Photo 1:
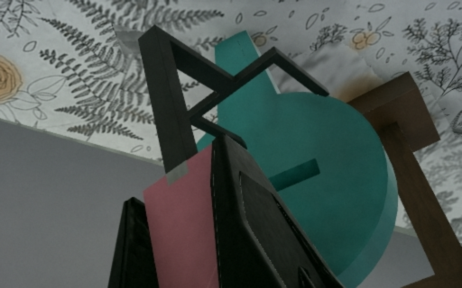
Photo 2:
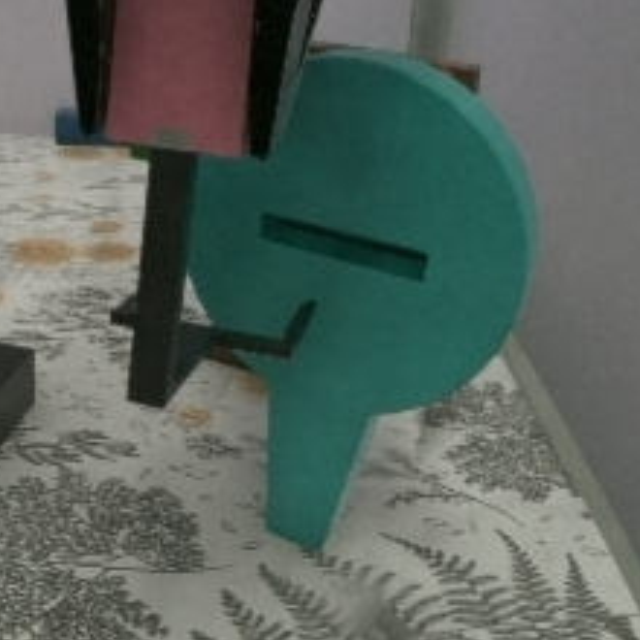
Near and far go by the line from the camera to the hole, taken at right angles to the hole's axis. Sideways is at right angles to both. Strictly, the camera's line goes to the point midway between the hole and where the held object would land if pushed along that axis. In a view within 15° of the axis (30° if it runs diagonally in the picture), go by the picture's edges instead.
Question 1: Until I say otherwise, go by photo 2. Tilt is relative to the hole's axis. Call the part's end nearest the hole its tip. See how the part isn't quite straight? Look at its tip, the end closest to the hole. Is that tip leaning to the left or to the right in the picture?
Left
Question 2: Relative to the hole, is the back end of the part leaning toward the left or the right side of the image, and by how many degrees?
Toward the right side, 13 degrees
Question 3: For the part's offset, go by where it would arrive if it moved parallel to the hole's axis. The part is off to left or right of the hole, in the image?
Left
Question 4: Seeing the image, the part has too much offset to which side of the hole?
The left
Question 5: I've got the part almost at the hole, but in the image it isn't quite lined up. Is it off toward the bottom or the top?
bottom
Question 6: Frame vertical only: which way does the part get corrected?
Toward the top
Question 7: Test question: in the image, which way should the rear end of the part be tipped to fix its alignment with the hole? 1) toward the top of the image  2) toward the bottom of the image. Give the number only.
2
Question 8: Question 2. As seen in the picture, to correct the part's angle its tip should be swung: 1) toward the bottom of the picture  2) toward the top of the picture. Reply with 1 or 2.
2
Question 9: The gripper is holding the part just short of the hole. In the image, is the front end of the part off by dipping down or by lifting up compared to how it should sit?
down
